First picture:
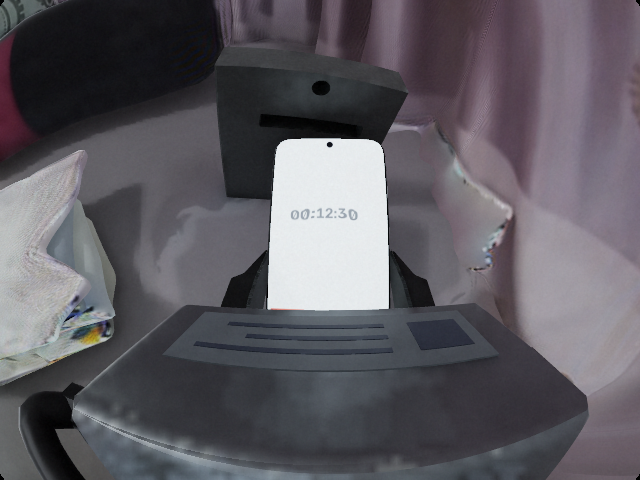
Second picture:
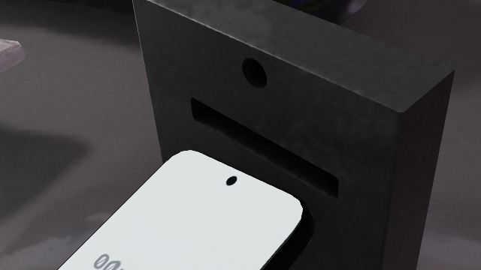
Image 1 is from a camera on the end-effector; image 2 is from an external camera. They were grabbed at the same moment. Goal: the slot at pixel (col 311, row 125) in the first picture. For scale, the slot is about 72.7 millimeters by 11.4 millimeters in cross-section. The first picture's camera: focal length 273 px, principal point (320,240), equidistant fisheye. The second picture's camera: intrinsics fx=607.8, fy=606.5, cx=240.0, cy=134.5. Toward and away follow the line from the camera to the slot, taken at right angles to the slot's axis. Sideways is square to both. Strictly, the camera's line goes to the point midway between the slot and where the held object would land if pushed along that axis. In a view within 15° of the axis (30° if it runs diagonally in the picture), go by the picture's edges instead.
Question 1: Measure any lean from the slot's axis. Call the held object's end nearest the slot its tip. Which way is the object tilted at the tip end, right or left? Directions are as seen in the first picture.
Right
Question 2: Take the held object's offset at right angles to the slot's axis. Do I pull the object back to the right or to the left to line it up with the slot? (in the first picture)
left
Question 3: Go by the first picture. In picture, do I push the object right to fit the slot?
No
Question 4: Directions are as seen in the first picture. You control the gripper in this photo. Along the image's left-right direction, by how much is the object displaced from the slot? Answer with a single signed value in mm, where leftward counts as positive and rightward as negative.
-11 mm
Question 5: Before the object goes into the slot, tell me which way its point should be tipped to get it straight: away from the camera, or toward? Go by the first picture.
Away
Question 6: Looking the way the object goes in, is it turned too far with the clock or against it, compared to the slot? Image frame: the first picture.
Against it
